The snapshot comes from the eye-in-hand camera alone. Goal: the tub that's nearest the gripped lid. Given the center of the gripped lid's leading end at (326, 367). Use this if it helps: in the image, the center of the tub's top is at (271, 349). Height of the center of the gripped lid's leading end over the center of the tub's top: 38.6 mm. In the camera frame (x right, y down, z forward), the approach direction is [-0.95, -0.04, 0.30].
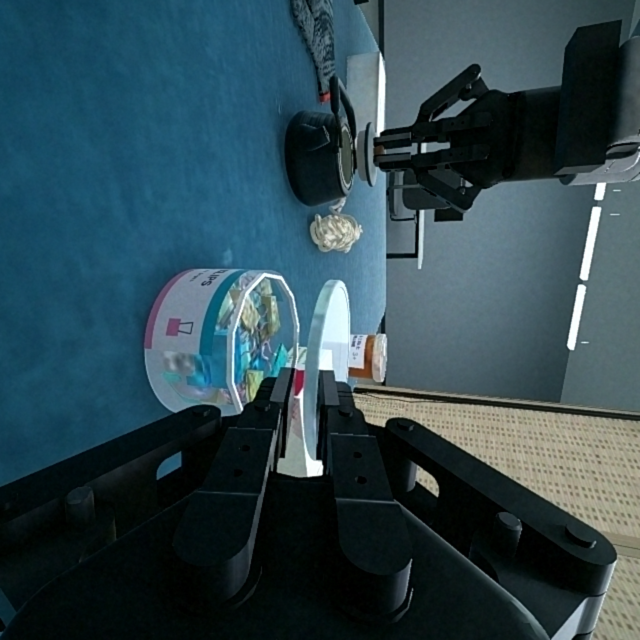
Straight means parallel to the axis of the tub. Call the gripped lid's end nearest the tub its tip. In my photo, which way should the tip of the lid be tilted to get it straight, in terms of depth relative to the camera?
Away from the camera
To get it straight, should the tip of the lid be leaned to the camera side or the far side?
Lean it 5° to the far side.
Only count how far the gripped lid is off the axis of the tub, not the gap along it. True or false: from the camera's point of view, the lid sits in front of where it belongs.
True
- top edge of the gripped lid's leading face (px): (334, 282)
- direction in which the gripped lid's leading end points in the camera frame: [-0.97, -0.06, 0.22]
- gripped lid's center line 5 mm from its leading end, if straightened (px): (334, 368)
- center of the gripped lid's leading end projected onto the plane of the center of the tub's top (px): (266, 362)
